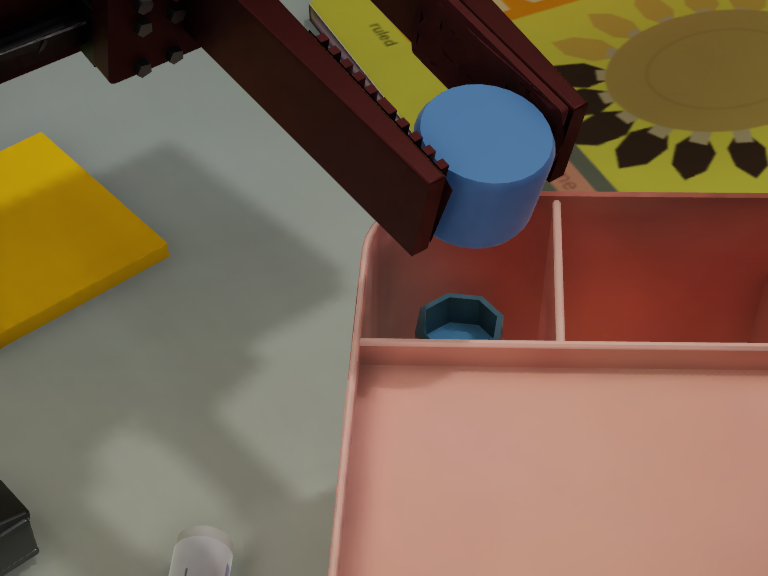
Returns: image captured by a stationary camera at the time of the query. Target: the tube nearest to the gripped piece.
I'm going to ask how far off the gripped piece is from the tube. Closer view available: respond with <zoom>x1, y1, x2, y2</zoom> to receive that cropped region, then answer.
<zoom>190, 100, 660, 570</zoom>
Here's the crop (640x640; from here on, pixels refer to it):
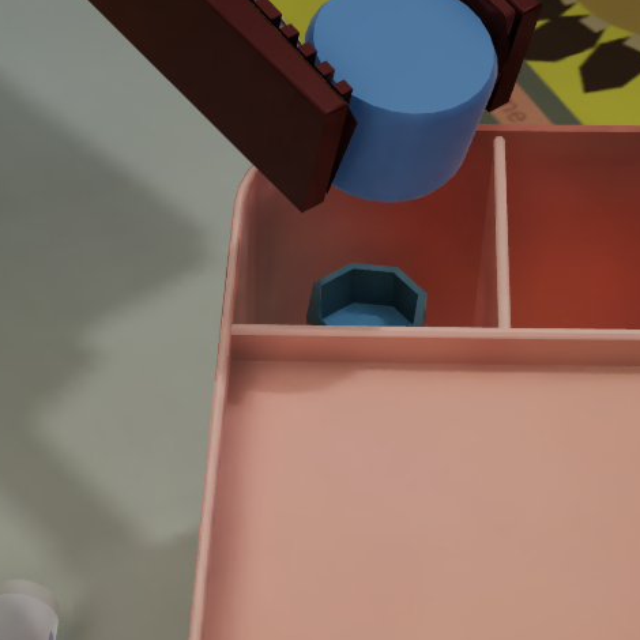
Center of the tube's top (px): (366, 303)
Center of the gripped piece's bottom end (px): (379, 139)
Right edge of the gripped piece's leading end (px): (463, 149)
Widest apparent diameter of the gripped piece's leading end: 169 px
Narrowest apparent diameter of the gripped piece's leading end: 126 px
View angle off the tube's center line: 45°
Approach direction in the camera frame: [0.02, 0.72, 0.69]
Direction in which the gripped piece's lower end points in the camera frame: [-0.12, 0.60, 0.79]
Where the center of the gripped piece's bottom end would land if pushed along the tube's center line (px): (375, 346)
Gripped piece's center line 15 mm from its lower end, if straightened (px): (380, 60)
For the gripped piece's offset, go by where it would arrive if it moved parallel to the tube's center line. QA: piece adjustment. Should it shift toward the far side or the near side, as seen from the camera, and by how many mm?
Far side, 9.9 mm
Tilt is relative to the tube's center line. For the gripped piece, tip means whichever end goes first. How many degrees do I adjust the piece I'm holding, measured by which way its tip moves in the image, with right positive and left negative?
9°
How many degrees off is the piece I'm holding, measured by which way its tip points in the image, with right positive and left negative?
-9°
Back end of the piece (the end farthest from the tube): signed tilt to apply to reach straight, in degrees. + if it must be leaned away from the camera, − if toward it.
9°
